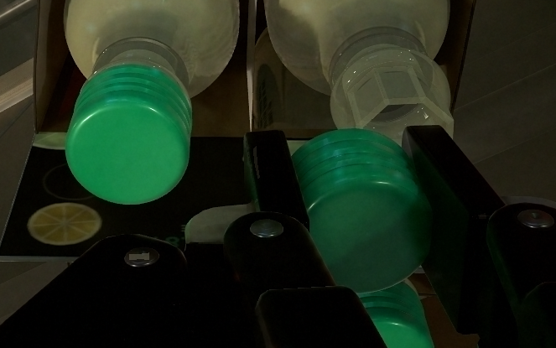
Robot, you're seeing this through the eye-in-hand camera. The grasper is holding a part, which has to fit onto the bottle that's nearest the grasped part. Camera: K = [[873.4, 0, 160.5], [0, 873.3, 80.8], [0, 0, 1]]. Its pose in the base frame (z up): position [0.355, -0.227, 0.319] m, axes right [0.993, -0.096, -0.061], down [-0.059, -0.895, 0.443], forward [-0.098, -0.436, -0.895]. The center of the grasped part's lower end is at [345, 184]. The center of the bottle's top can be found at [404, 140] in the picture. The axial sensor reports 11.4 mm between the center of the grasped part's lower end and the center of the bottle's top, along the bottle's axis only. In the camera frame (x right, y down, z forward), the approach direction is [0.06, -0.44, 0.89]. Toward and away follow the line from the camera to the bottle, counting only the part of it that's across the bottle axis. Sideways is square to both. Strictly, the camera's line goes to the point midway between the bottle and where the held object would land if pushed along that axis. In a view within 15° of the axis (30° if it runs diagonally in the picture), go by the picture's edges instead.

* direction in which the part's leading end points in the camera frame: [0.01, -0.45, 0.89]
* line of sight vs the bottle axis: 32°
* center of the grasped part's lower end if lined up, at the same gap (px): [415, 170]
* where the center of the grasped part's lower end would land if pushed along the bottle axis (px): [338, 153]
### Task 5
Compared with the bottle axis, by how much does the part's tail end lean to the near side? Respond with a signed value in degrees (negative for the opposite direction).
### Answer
-2
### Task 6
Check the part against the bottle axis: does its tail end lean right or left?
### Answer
right
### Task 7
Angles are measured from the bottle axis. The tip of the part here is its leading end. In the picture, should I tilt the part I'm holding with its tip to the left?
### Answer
No
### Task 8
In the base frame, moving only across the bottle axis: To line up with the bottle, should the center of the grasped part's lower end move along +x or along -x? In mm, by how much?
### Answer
+x, 13.0 mm
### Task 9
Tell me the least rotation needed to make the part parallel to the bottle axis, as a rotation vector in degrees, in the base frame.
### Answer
[-1, -3, 0]
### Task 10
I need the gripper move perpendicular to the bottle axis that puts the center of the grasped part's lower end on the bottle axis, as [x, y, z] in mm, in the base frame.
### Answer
[13.0, 2.2, 0.0]
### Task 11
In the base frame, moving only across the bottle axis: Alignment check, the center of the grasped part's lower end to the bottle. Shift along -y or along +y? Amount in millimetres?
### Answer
+y, 2.2 mm
